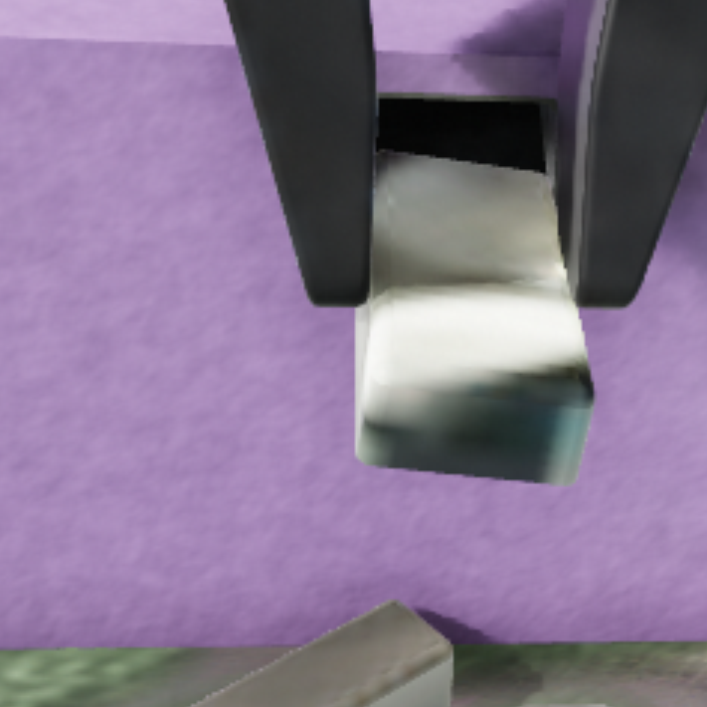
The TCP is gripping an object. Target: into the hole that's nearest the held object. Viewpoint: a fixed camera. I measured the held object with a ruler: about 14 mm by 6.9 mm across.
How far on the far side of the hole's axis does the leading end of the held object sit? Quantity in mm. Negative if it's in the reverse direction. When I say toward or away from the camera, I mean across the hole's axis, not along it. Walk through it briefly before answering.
Leading end at [454, 196], hole at [448, 155]
Gap along the axis ≈ 9.2 mm
Pushed straight in, it lands at [452, 139]
Its miss has a component of 16.0 px toward the camera
Scale that way ≈ 10.88 px/mm
Offset = 16.0 / 10.88 = 1.5 mm
So: -1.5
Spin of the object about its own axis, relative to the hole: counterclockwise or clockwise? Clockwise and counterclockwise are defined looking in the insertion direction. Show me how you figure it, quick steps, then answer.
Across its leading end, its midline runs from [362, 184] to [544, 209]
Matched to the hole, that would run from [361, 195] to [545, 198]
So it's rolled about 8° clockwise
So: Clockwise
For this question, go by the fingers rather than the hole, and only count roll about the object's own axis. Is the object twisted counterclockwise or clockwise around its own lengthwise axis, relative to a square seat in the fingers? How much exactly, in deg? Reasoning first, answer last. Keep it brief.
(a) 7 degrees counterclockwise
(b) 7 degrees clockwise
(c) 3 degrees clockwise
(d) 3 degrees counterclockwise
Across its leading end, its midline runs from [362, 184] to [544, 209]
Square in the fingers, that would run from [361, 194] to [545, 199]
So it's rolled about 7° clockwise
So: b
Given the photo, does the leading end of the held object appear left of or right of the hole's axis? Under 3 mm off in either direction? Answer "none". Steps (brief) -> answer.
Leading end at [454, 196], hole at [448, 155]
Gap along the axis ≈ 9.2 mm
Pushed straight in, it lands at [452, 139]
Its miss has a component of 4.4 px right
Scale that way ≈ 12.53 px/mm
Offset = 4.4 / 12.53 = 0.4 mm
So: none
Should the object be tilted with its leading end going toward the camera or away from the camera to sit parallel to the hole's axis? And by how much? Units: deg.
Toward, 5 degrees
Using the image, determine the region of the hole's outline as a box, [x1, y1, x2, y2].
[338, 96, 559, 212]
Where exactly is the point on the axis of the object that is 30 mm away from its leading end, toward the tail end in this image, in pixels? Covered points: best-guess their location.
[476, 402]
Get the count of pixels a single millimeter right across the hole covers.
12.5
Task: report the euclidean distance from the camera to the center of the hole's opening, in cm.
16.4 cm
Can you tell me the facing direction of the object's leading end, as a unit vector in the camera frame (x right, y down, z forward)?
[-0.17, -0.39, 0.91]
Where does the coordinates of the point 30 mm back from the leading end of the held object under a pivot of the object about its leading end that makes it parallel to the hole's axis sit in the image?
[461, 434]
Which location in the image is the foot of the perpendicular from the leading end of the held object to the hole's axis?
[450, 213]
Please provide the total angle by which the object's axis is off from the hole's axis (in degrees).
5 degrees
